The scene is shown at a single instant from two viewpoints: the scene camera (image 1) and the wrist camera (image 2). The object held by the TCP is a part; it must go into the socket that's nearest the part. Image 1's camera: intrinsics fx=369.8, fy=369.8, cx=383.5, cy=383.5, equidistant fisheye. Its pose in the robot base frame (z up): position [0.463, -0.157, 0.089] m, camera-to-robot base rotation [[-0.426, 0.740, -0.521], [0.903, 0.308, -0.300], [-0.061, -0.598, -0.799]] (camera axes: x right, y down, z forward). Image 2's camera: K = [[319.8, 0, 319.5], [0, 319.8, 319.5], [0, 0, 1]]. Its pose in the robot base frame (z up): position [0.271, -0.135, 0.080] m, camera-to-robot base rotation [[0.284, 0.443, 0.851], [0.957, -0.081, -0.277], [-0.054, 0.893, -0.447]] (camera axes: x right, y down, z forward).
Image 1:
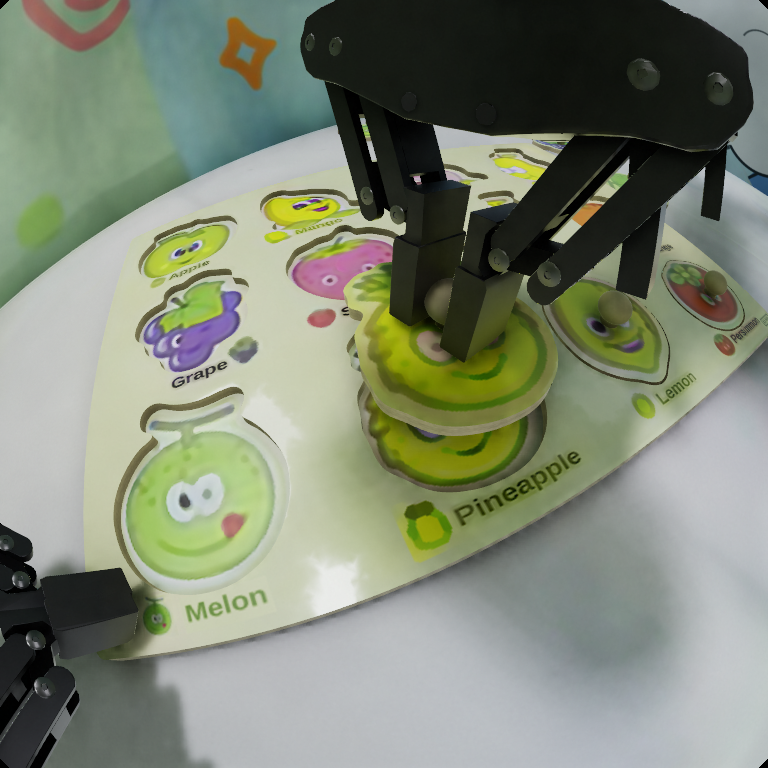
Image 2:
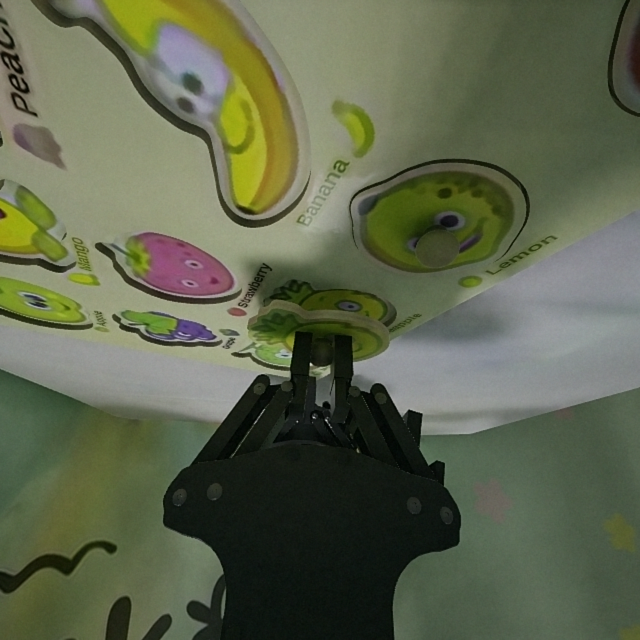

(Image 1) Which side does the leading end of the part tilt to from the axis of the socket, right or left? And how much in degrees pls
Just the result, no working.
0°

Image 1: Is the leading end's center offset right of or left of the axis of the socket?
left

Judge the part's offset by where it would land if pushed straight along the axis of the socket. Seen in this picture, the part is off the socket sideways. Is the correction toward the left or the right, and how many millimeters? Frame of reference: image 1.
Toward the right, 1.0 mm

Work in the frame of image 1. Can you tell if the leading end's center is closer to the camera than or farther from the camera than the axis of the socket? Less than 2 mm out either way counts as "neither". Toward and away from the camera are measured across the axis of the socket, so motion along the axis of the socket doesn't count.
farther
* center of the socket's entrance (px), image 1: (442, 382)
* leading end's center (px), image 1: (443, 330)
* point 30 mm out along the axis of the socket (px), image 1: (449, 298)
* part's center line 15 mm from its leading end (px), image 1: (446, 285)
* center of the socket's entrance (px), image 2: (330, 313)
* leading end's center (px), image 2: (319, 332)
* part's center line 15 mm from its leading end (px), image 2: (317, 364)
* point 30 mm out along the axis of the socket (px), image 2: (327, 373)
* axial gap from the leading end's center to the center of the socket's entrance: 12.9 mm
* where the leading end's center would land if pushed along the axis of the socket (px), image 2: (320, 307)
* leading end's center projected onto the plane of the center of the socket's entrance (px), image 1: (440, 362)

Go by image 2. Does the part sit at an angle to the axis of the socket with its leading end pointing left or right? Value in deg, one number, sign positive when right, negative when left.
+1

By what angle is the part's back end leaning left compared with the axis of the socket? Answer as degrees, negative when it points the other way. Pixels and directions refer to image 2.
+1
